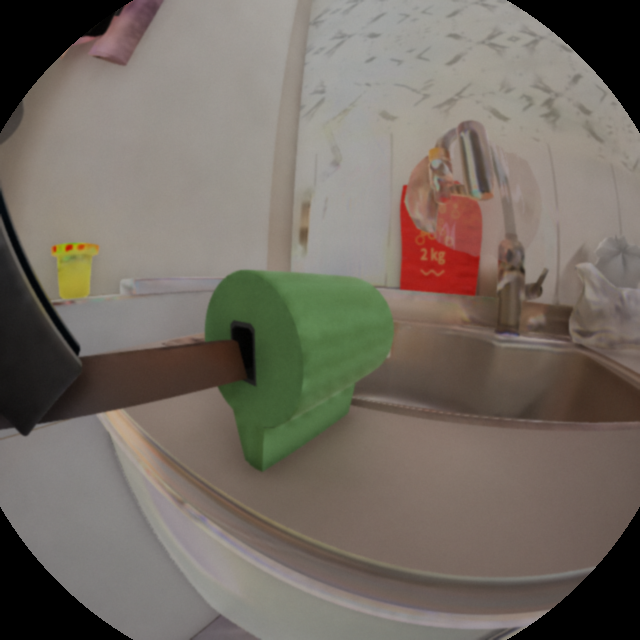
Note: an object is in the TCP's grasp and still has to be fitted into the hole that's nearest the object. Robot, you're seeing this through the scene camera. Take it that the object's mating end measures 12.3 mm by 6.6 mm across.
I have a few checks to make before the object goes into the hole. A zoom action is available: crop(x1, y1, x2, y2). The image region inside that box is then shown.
crop(120, 250, 340, 470)
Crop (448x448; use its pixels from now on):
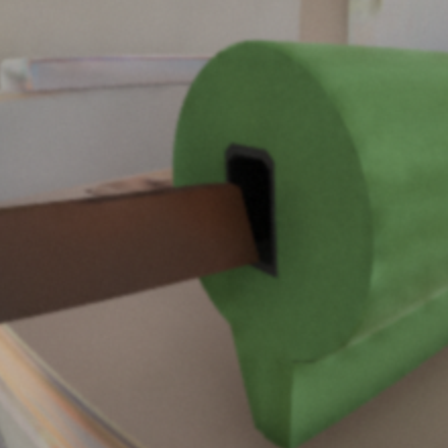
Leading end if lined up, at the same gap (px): (232, 212)

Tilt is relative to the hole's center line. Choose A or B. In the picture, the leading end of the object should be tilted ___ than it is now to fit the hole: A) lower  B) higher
B

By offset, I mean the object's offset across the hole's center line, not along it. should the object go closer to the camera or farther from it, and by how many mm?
farther from the camera, 3.7 mm

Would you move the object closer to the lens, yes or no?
No
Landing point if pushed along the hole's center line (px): (265, 217)

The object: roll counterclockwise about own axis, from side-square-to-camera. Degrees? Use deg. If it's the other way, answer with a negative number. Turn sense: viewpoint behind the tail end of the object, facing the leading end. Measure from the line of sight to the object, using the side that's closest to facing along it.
+5
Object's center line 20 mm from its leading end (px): (124, 245)
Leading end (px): (248, 221)
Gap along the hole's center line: 3.2 mm
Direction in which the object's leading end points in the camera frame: [0.60, -0.06, 0.80]
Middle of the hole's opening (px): (249, 208)

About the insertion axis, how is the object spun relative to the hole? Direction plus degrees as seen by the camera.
CCW 25°
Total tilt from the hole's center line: 2°
